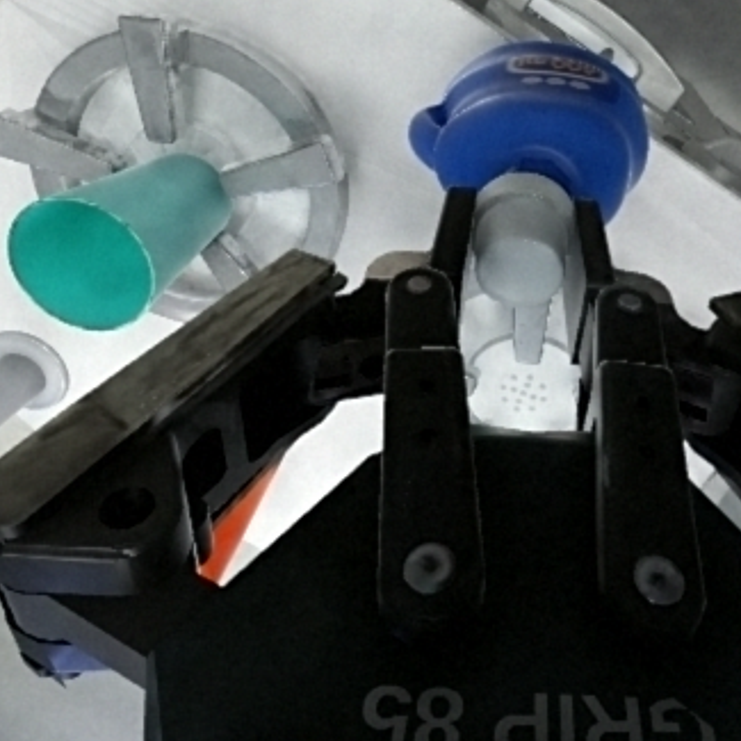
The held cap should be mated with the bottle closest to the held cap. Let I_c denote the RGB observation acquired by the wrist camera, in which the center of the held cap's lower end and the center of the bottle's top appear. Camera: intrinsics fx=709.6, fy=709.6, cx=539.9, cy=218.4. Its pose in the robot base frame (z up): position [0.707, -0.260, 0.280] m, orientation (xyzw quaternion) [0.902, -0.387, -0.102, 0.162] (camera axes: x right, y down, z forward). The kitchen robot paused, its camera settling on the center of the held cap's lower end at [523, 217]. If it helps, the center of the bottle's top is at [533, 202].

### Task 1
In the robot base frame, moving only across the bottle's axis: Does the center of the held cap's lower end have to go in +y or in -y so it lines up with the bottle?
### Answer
-y

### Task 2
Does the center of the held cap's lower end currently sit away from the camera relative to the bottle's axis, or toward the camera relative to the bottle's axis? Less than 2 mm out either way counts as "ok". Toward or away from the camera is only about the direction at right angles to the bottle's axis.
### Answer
ok

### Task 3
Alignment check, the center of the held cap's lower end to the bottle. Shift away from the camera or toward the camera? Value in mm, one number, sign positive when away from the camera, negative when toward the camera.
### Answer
-0.7

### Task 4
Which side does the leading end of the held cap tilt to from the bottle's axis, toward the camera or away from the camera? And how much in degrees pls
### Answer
Toward, 9 deg

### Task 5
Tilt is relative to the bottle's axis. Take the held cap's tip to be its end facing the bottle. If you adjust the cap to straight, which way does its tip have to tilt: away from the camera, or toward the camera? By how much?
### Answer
Away from the camera, 9 degrees

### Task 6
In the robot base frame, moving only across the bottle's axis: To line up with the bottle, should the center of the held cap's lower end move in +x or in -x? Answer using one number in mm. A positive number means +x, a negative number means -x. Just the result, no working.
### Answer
+1.5

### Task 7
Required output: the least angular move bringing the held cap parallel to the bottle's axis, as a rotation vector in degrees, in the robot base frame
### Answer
[-9, 6, 0]

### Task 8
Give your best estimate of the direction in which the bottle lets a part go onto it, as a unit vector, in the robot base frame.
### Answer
[0.00, 0.00, -1.00]

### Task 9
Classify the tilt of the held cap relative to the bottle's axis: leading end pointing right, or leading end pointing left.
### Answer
Left

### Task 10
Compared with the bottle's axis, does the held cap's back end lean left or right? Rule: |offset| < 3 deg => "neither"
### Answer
Right

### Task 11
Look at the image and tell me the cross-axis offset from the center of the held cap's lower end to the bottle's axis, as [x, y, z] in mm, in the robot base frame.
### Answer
[1.5, -1.2, 0.0]
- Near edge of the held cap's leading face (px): [532, 172]
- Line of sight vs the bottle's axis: 21 deg
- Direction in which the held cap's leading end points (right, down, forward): [0.02, -0.53, 0.85]
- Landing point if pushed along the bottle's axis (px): [526, 203]
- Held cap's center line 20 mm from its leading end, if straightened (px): [515, 251]
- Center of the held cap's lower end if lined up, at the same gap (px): [530, 216]
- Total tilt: 10 deg
